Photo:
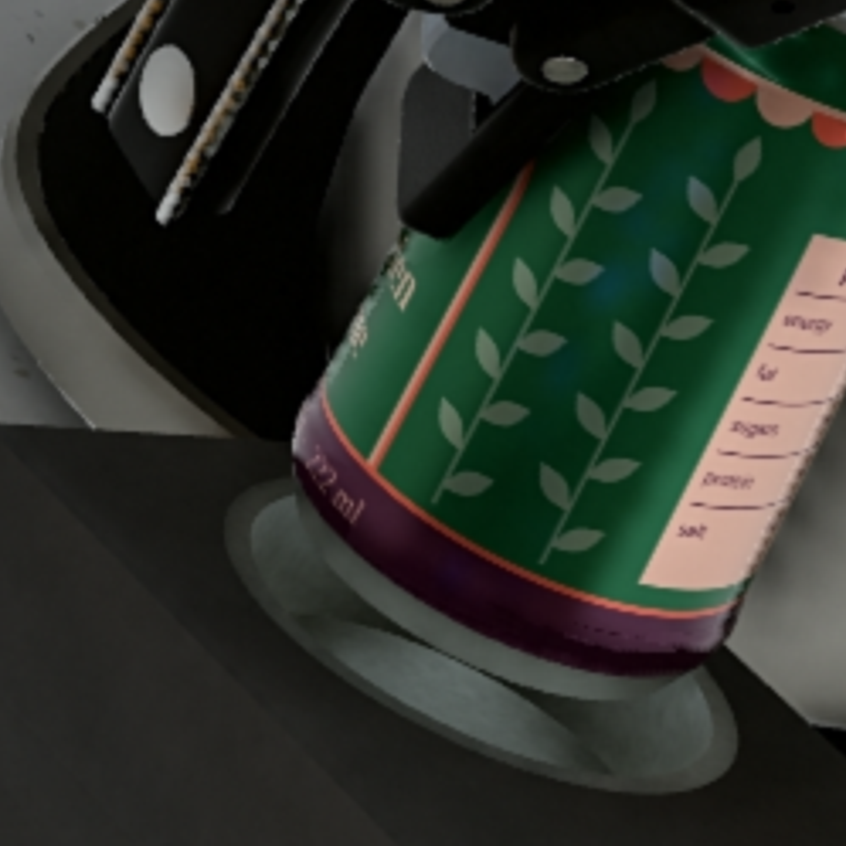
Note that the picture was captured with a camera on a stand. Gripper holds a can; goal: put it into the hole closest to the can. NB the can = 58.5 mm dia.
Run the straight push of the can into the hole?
No. Swing the can's tail end 2 deg away from the camera, pivoting on its leading end. Shift the can 2 mm right and 4 mm toward the camera. Then slide it straight in.
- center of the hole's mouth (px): (483, 630)
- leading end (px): (488, 577)
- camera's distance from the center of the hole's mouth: 65.7 cm
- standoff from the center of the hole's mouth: 5 mm
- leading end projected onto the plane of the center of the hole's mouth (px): (471, 611)
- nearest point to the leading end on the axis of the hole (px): (500, 596)
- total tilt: 2 deg
